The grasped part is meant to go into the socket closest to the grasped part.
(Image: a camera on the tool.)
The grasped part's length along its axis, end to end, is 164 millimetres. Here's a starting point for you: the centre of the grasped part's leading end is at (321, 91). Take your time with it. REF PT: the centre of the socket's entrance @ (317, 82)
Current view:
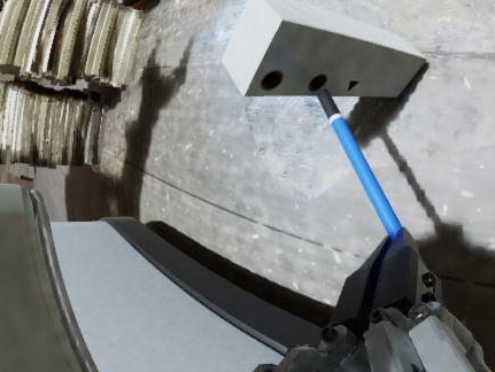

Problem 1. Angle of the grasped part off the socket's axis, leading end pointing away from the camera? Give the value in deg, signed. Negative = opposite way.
+5

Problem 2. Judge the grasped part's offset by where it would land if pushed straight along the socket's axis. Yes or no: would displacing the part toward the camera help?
Yes

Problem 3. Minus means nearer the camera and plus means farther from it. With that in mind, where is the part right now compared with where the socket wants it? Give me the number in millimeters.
+6 mm

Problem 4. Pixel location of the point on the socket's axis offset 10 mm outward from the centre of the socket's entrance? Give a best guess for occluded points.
(328, 94)

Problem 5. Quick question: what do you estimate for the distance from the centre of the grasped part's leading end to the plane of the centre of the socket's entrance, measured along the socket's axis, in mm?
2 mm

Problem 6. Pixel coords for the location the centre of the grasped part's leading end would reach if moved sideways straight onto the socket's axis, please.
(319, 85)

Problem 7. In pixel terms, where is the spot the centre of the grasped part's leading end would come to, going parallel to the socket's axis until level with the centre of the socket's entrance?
(319, 88)

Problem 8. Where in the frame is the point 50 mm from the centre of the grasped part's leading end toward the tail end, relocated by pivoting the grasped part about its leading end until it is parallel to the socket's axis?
(376, 155)
